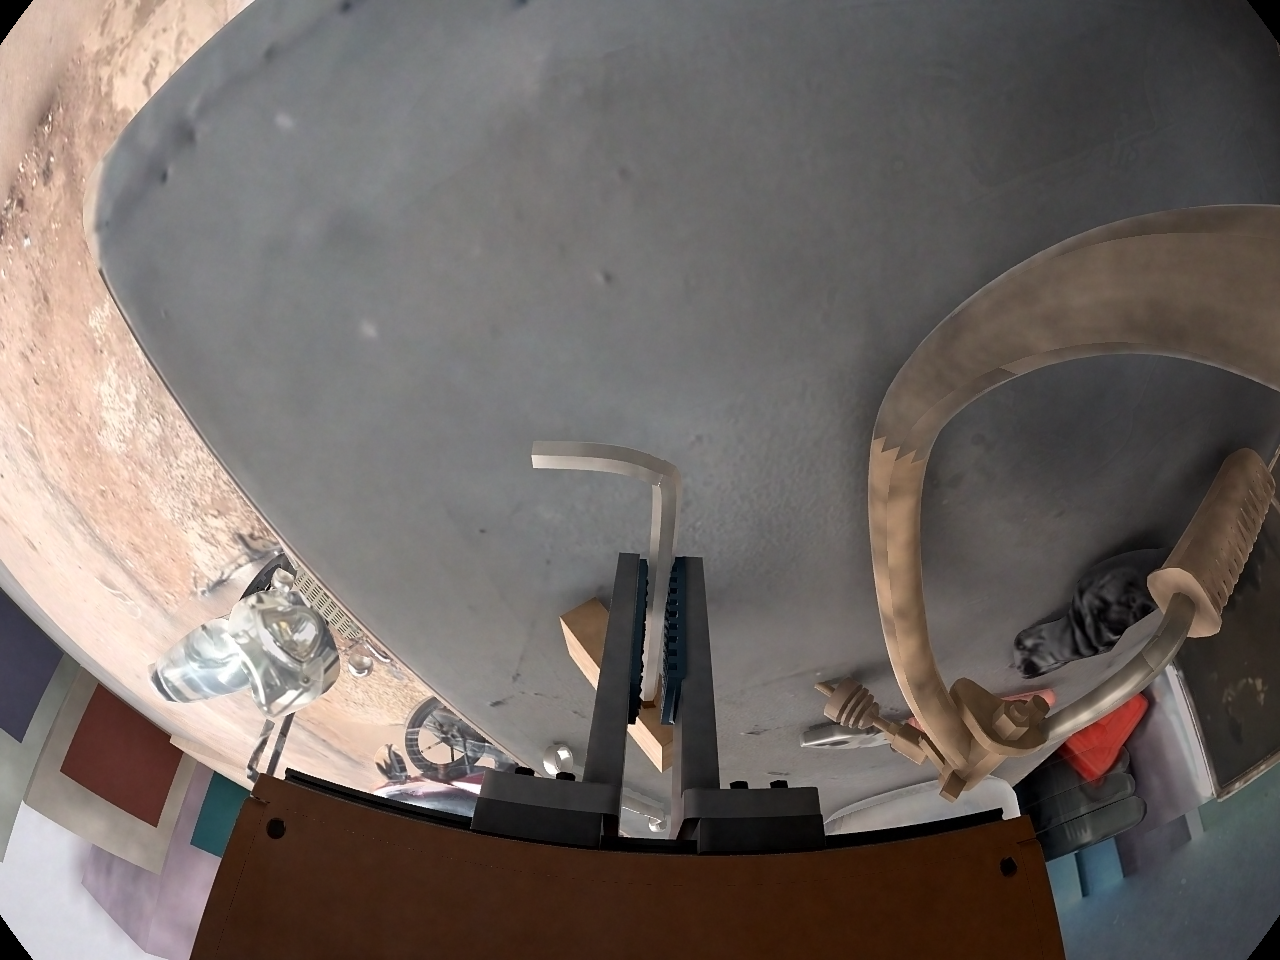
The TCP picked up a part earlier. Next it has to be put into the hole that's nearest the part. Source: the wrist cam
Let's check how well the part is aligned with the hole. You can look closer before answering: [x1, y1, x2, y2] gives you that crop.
[600, 640, 700, 740]
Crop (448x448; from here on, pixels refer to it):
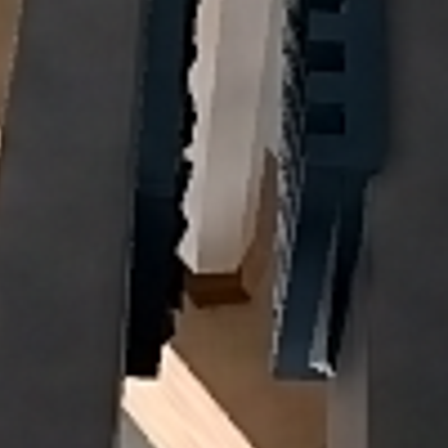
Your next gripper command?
Tilt the part's rear end 3.7° left and 2.8° toward the camera, pivoting on its leading end. Then guide it straight in.
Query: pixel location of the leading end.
x=212, y=241
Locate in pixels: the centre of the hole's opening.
x=219, y=265
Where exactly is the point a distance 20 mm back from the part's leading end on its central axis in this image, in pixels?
x=223, y=124
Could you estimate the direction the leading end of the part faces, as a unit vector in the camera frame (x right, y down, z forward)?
[-0.03, 0.78, 0.63]
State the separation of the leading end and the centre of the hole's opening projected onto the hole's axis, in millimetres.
6
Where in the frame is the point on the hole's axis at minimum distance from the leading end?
x=218, y=238
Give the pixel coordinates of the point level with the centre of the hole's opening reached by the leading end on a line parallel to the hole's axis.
x=213, y=268
